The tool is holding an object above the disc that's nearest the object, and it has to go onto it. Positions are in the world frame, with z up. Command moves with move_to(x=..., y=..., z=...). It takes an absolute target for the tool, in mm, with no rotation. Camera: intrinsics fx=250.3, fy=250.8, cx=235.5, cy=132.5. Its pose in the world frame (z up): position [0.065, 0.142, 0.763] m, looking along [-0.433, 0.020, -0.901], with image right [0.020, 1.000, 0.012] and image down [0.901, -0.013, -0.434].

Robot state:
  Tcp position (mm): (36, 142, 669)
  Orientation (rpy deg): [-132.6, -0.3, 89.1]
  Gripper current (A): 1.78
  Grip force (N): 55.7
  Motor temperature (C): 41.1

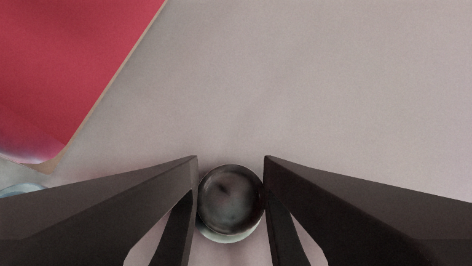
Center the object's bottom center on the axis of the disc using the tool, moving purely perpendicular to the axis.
move_to(x=37, y=140, z=669)
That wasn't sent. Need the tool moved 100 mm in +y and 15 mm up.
move_to(x=36, y=242, z=684)
